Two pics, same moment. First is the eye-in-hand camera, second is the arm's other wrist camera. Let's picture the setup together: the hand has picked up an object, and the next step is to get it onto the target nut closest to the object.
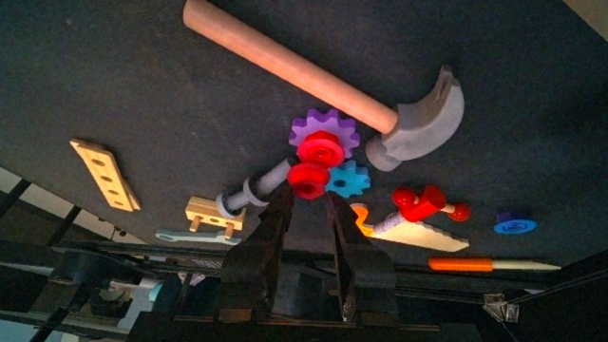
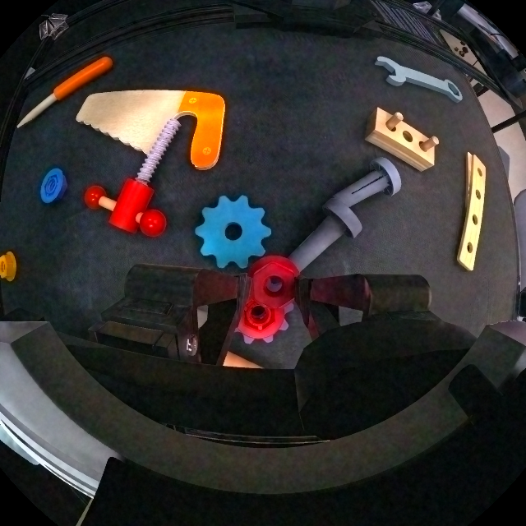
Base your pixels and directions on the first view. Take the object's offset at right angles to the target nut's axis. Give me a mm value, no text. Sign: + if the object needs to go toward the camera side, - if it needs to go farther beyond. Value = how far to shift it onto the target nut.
22.4
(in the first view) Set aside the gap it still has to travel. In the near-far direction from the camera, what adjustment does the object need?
Move it nearer the camera.
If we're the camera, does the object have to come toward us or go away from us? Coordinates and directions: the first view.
toward us
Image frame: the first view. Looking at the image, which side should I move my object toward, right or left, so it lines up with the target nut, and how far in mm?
Right, 7.3 mm
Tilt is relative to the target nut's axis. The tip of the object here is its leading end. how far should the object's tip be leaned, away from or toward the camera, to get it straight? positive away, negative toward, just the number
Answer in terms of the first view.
-6°
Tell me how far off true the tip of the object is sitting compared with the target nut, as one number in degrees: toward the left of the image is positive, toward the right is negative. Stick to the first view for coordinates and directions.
6°
